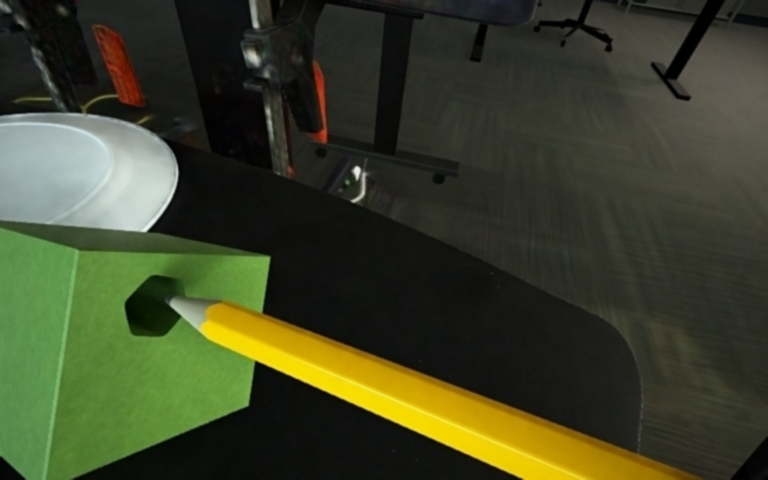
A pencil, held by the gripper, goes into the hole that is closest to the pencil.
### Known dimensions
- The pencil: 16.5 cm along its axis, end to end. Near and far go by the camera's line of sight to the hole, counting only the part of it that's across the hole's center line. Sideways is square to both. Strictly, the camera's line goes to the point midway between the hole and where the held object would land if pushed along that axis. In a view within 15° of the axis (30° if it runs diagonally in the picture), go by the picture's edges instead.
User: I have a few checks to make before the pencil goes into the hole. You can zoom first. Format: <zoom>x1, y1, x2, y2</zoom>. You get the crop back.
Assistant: <zoom>70, 170, 270, 370</zoom>
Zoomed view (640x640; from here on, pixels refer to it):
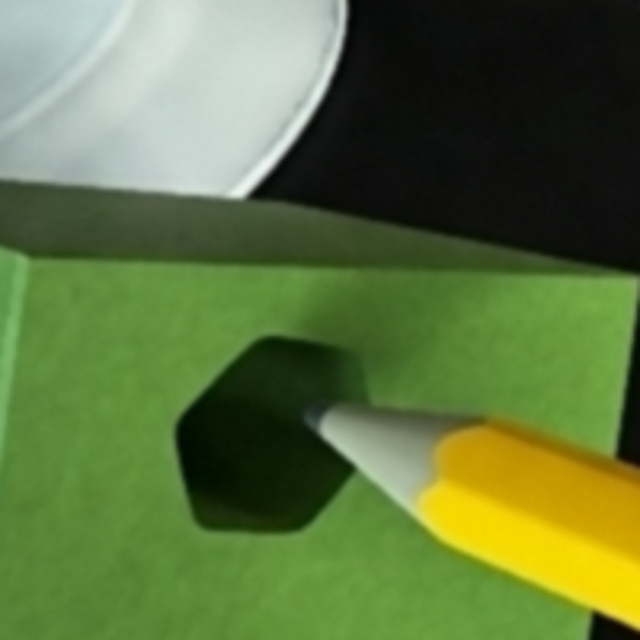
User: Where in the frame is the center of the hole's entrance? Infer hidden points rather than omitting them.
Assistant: [282, 436]
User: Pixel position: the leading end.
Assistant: [313, 411]
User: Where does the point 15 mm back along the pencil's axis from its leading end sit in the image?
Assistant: [484, 481]
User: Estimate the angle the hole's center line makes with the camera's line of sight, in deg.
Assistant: 36
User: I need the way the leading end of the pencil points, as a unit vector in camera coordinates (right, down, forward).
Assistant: [-0.89, -0.21, 0.40]
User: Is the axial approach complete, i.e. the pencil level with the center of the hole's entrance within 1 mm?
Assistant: No
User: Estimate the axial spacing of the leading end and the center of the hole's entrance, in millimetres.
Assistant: 4.0
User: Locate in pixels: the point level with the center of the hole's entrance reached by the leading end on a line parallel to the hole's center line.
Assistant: [274, 399]
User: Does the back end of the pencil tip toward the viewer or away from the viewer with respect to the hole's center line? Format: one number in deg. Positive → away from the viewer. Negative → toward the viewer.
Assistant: 5
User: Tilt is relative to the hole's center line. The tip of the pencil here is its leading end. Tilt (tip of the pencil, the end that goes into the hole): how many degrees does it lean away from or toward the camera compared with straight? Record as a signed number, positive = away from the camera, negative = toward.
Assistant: -5°
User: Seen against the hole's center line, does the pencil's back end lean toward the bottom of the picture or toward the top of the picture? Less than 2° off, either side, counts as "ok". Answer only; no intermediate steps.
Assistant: Down
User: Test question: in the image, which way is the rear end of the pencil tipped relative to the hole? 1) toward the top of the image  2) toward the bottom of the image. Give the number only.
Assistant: 2
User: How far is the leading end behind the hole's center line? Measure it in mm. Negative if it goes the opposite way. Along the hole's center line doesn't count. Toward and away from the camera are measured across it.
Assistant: -1.7
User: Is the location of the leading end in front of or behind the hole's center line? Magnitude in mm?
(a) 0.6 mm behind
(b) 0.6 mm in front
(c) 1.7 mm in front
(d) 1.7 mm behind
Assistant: c
